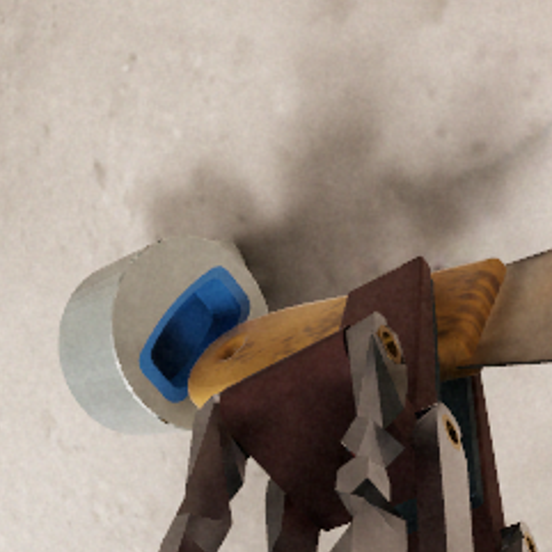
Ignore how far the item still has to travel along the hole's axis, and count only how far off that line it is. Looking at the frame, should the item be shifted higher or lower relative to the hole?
Higher
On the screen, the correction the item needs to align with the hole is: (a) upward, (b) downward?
(a) upward
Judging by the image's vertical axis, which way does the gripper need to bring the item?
Up
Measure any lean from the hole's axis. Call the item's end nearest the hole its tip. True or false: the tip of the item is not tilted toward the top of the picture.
True
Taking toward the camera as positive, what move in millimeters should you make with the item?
-3 mm
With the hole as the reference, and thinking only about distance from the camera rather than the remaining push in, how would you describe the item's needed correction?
Further from the camera
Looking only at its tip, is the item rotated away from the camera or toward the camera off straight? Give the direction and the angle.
Toward the camera, 2.9°
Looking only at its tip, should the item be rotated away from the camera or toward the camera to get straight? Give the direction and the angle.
Away from the camera, 2.9°
